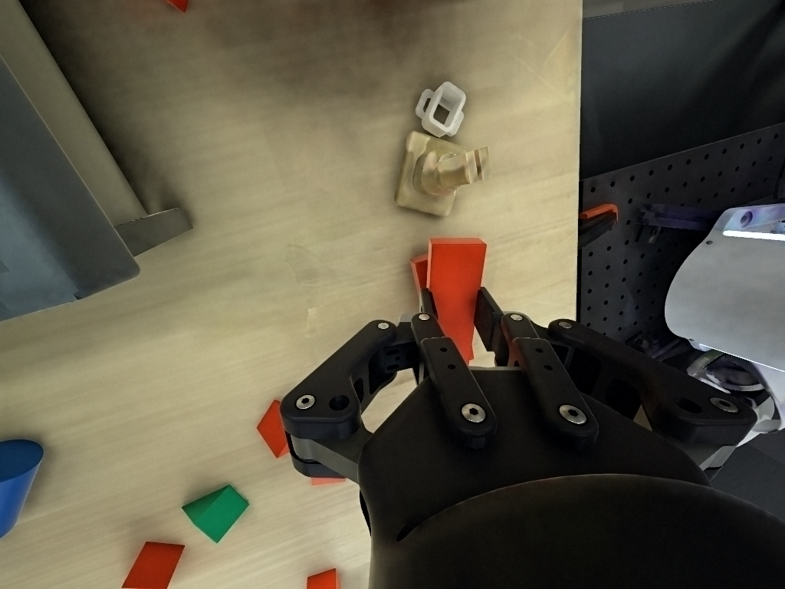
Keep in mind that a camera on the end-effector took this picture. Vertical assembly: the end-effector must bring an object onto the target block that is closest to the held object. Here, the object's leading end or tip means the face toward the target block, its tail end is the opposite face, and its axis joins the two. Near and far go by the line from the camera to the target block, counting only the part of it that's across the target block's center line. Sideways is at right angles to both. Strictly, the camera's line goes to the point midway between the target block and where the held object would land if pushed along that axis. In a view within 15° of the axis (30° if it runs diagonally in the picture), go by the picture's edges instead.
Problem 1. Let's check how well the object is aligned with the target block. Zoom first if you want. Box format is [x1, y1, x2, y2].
[300, 140, 610, 450]
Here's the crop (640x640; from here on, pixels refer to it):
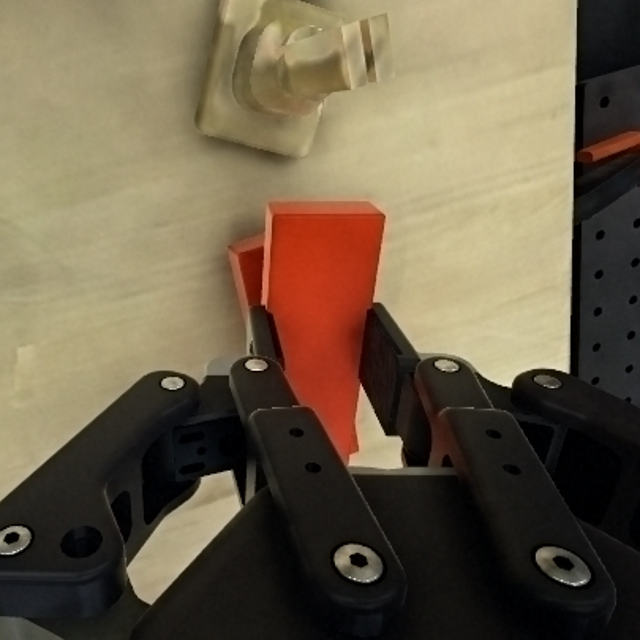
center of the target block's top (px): (305, 362)
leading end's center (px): (305, 339)
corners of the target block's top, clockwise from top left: (236, 253), (325, 226), (361, 452), (287, 479)
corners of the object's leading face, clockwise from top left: (266, 200), (371, 200), (336, 451), (252, 451)
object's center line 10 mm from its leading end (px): (311, 355)
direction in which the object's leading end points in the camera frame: [0.00, -0.44, 0.90]
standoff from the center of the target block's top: 12.2 mm
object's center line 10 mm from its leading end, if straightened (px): (318, 352)
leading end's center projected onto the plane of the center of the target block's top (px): (291, 326)
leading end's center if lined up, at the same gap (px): (319, 377)

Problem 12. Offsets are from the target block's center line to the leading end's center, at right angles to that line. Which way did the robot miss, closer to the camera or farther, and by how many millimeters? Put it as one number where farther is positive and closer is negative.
-14.0 mm

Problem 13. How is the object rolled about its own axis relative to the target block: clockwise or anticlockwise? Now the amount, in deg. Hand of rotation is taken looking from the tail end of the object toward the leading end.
clockwise, 13°

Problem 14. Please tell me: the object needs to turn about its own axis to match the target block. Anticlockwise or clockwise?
anticlockwise

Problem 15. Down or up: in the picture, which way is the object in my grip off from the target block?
up

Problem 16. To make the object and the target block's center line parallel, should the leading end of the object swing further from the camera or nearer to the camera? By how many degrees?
nearer, 4°

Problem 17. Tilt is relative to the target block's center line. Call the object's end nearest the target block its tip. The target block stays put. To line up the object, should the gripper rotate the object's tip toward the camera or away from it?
Rotate the tip 4° toward the camera.
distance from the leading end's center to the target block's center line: 15.0 mm
